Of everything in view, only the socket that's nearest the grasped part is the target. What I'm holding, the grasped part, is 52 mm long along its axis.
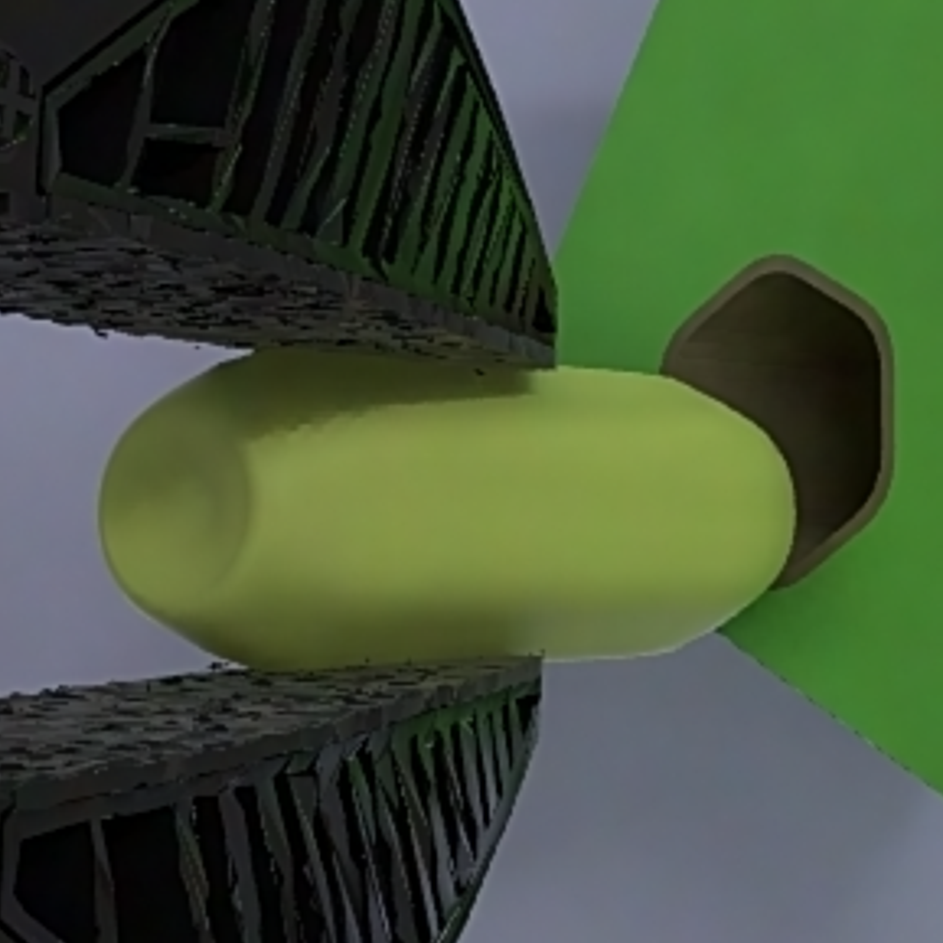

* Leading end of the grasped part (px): (725, 515)
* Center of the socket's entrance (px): (773, 421)
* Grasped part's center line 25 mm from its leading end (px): (496, 511)
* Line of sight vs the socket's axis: 43°
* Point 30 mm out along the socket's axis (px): (460, 398)
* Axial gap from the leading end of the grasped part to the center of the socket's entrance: 1.7 mm
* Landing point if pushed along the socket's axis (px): (740, 515)
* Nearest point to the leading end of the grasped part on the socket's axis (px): (757, 420)
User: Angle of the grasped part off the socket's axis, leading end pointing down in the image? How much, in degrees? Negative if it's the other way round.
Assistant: 0
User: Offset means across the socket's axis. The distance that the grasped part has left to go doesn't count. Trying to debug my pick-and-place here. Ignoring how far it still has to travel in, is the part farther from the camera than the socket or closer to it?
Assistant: Farther
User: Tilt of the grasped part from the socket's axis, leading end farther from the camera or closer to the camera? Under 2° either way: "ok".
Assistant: Farther
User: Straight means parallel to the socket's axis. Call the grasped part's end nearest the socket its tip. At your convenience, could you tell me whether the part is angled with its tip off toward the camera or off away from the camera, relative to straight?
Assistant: Away
